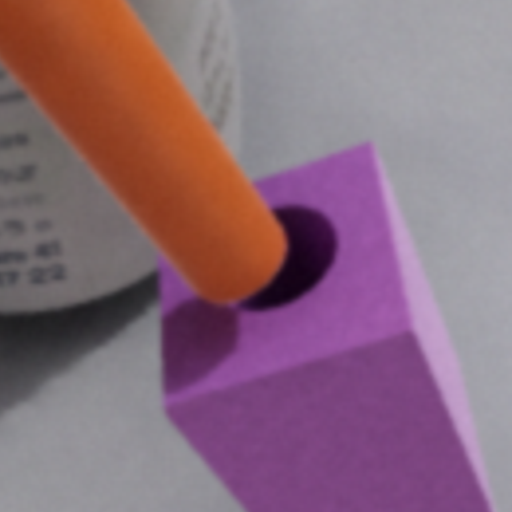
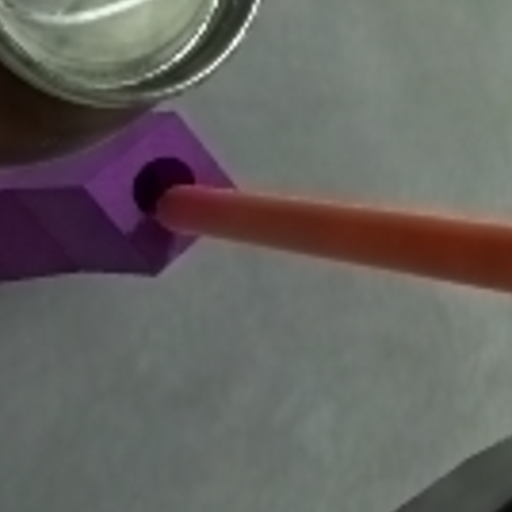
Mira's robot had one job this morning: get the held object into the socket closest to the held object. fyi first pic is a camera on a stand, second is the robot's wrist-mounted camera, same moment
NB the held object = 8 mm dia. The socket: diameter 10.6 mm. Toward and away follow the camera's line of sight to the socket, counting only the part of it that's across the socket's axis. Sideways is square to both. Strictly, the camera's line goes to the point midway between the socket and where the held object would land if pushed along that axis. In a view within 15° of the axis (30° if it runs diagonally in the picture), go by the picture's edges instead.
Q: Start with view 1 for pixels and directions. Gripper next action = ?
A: Tilt the held object's tail end 5° right and 3° closer to the camera, pivoting on its leading end. Move the held object 2.4 mm right and 2.9 mm farther from the camera. Then push it straight in.
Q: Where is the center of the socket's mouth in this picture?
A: [273, 256]
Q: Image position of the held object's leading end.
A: [239, 261]
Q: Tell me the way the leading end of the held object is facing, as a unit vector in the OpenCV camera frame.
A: [0.41, 0.53, 0.75]
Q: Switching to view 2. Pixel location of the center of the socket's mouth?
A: [164, 187]
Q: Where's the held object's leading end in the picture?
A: [180, 207]
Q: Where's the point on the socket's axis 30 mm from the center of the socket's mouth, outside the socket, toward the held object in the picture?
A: [244, 185]
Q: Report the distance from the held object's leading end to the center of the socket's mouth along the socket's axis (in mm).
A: 4.0
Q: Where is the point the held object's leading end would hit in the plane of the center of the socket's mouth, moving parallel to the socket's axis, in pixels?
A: [169, 207]
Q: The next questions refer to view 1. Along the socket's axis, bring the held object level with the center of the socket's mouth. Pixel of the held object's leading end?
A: [259, 295]
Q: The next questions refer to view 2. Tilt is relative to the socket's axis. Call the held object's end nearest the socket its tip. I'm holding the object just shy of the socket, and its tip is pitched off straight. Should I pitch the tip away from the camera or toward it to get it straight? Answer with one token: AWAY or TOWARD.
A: TOWARD
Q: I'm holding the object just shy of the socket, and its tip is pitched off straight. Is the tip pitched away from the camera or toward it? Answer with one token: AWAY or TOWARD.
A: AWAY
